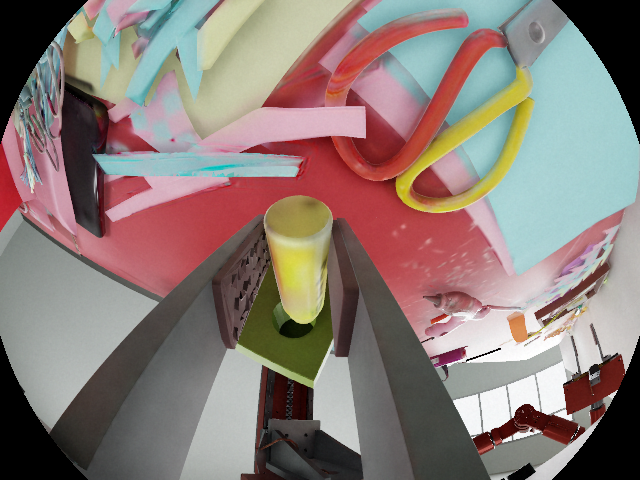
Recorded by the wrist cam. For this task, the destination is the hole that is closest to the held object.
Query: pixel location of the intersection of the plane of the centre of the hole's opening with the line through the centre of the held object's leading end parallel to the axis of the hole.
[303, 311]
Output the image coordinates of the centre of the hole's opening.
[293, 317]
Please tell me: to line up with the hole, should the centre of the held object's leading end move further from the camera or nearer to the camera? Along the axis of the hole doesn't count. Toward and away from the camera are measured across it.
Nearer
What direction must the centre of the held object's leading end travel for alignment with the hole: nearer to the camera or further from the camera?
Nearer
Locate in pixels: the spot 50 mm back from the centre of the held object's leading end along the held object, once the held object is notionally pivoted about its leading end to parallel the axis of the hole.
[300, 266]
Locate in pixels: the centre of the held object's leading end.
[303, 311]
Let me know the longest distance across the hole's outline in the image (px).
45 px
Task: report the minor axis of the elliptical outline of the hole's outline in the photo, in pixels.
41 px
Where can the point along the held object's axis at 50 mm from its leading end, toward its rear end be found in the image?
[300, 267]
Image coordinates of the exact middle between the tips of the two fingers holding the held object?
[300, 240]
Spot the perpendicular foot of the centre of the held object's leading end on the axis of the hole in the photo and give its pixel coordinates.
[293, 316]
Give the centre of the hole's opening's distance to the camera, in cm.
14.7 cm
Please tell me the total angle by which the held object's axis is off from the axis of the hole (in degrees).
0.5°
